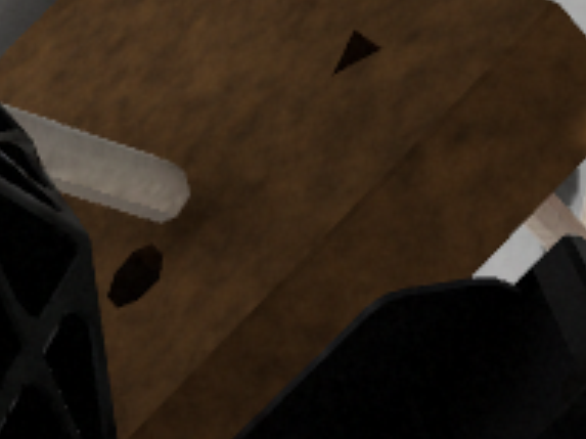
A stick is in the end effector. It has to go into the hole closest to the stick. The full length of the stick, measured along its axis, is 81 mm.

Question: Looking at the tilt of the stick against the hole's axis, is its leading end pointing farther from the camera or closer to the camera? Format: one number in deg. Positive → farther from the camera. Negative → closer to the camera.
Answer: 18

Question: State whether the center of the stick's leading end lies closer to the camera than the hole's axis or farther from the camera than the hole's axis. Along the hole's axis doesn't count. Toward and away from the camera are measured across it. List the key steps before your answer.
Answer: Leading end at x=167, y=192, hole at x=135, y=275
Gap along the axis ≈ 1.9 mm
Pushed straight in, it lands at x=177, y=202
Its miss has a component of 19.0 px farther from the camera
Scale that way ≈ 4.71 px/mm
Offset = 19.0 / 4.71 = 4.0 mm
=> Farther
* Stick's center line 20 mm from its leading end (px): x=48, y=153
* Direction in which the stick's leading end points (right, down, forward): [0.69, 0.33, 0.65]
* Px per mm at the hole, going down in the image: 8.8
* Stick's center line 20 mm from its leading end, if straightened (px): x=58, y=85
